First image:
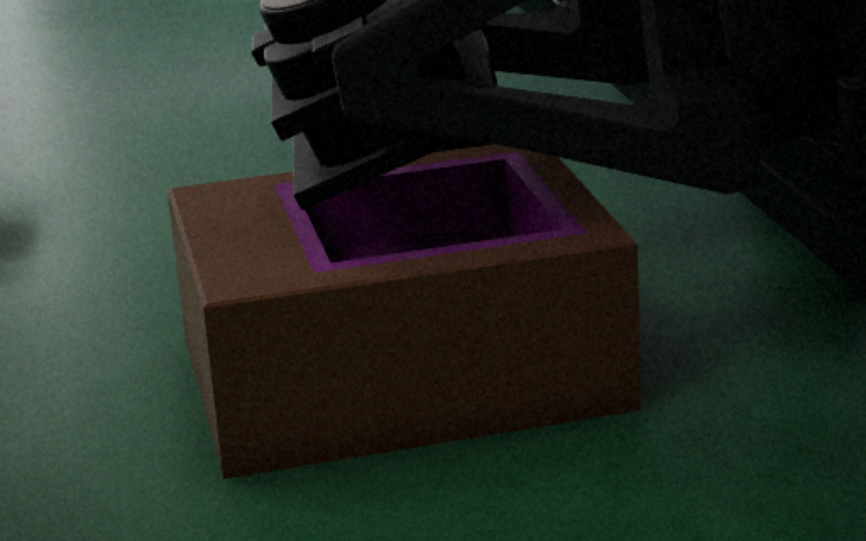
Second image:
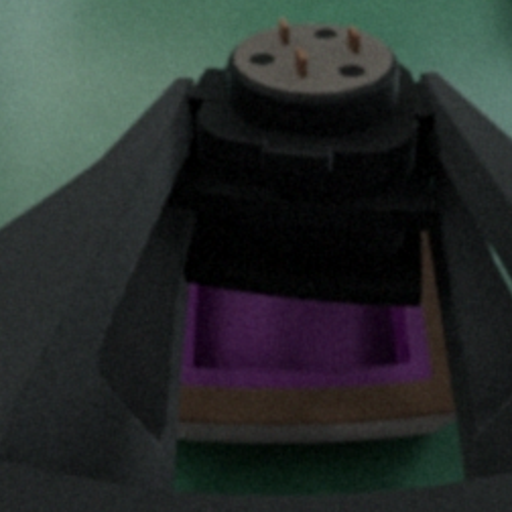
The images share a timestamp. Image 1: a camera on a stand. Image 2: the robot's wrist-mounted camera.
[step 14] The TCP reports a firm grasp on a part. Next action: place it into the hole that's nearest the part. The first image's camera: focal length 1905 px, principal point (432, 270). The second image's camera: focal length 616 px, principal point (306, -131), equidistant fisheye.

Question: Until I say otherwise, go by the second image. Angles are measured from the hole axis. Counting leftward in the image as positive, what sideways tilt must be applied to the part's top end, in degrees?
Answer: -3°
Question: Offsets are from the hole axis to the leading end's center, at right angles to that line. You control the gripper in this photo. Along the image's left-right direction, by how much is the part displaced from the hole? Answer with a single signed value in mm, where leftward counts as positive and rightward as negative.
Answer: -2.4 mm
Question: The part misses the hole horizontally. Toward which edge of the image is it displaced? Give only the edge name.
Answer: right
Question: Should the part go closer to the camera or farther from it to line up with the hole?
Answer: Closer
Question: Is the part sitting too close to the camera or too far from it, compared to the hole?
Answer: Too far
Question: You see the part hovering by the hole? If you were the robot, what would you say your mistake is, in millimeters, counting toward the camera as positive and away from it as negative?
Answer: -3.7 mm
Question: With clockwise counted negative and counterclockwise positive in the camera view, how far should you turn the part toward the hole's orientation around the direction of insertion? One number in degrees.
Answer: +10°
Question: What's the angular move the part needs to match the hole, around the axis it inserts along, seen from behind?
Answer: 10 degrees counterclockwise
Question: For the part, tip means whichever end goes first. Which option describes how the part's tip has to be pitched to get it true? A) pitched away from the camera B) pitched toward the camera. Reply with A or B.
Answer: A
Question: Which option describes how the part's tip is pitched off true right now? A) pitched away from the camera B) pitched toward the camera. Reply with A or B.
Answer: B
